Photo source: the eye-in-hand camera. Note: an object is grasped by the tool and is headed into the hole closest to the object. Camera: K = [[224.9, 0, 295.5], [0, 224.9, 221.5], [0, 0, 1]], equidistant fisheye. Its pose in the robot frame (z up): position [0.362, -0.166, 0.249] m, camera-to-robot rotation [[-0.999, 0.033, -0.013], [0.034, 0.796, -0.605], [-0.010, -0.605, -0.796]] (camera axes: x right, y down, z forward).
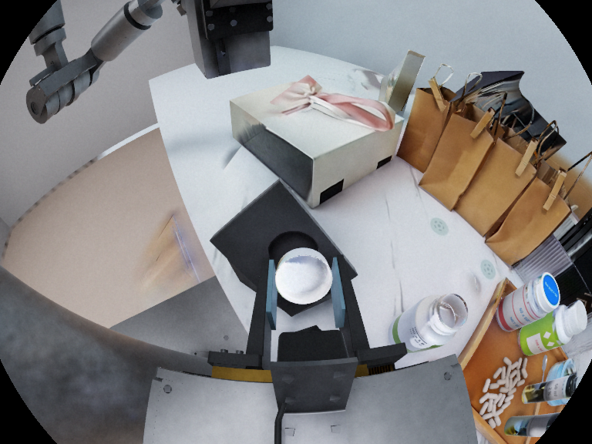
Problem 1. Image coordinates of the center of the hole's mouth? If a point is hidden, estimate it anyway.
(293, 254)

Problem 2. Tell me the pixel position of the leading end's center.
(302, 271)

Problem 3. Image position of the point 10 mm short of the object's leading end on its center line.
(303, 278)

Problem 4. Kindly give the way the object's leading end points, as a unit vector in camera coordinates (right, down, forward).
[-0.01, -0.27, 0.96]

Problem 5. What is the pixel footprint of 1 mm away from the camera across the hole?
1.1

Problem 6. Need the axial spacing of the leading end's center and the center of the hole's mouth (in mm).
15 mm

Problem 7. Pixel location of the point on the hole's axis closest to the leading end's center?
(293, 264)

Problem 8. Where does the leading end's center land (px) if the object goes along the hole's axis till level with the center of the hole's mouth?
(301, 261)

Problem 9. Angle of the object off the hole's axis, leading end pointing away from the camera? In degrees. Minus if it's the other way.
5

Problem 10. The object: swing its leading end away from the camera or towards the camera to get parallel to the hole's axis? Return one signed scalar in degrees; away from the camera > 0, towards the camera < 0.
-5

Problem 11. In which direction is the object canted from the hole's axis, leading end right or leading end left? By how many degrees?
0°

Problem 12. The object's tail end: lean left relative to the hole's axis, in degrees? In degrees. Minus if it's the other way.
0

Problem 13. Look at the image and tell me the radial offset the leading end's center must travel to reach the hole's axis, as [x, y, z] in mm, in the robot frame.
[6.5, -3.2, 5.1]

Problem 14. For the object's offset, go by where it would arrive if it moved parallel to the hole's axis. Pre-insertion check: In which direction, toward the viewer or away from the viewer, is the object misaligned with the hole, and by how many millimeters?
Away from the viewer, 6 mm

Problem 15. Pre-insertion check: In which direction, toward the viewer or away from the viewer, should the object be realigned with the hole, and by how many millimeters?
Toward the viewer, 6 mm

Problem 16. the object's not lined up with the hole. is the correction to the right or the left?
to the left

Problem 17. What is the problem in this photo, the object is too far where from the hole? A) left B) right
B

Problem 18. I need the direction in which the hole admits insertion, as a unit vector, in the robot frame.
[0.00, -0.85, -0.53]

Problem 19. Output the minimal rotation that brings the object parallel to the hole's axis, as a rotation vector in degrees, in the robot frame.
[-5, 0, 0]

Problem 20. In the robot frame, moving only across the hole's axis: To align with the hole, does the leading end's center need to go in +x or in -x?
+x

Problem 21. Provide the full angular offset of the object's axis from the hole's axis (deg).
5°
